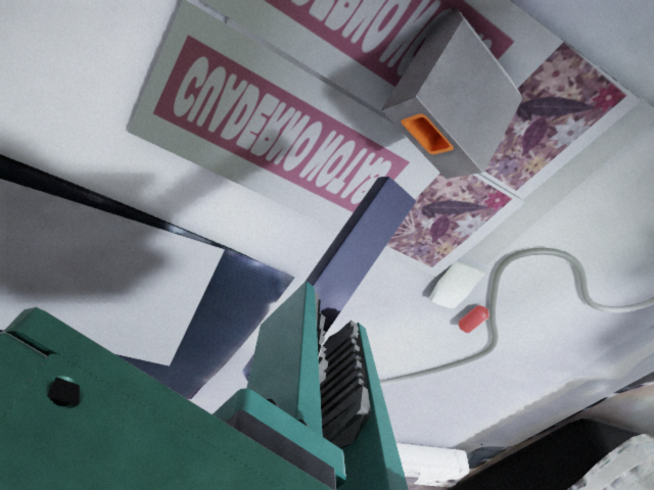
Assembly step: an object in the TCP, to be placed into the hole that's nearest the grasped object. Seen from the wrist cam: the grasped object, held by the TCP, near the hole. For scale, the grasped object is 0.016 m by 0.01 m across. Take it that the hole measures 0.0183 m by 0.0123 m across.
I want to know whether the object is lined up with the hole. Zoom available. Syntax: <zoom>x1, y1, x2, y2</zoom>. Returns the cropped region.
<zoom>270, 60, 540, 330</zoom>
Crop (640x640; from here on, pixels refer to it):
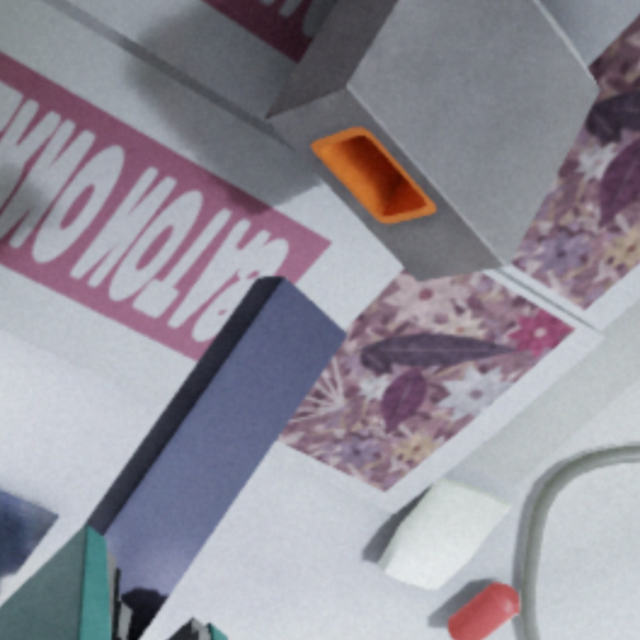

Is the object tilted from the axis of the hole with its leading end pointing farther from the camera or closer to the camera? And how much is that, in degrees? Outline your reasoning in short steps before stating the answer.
If it were straight, the object would be seen about 62° from end-on
It's seen about 72° from end-on
Its tail end leans 72 - 62 = 10° farther from the camera, so its leading end points closer to the camera
Answer: 10 degrees closer

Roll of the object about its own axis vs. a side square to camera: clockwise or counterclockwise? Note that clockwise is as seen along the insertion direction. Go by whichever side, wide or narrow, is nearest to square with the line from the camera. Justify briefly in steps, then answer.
Across its leading end, its midline runs from (270, 273) to (335, 333)
Square to the camera, that would run from (263, 277) to (343, 331)
So it's rolled about 25° clockwise
Answer: Clockwise

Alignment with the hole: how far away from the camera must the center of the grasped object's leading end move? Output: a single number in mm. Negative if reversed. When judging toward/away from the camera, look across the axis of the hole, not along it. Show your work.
Leading end at (303, 304), hole at (373, 177)
Gap along the axis ≈ 29.4 mm
Pushed straight in, it lands at (380, 171)
Its miss has a component of 8.6 px closer to the camera
Scale that way ≈ 3.4 px/mm
Offset = 8.6 / 3.4 = 2.5 mm
Answer: 2.5

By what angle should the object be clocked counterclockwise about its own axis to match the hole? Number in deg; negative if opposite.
-3

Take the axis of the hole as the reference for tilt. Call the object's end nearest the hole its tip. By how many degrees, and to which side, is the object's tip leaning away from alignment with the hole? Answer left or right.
4 degrees, right

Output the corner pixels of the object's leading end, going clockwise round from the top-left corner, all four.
(255, 274), (285, 273), (352, 334), (320, 333)

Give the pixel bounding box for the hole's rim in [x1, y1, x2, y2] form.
[316, 133, 430, 218]

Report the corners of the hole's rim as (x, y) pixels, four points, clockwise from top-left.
(316, 149), (365, 133), (430, 206), (380, 218)

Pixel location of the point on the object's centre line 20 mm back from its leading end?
(235, 402)

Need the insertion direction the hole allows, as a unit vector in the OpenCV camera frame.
[0.50, -0.81, 0.31]

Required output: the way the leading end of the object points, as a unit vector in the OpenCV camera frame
[0.57, -0.81, 0.14]

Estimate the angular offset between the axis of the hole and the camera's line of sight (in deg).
56

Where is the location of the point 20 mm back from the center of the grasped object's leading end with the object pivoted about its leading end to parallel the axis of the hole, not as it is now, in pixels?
(246, 401)
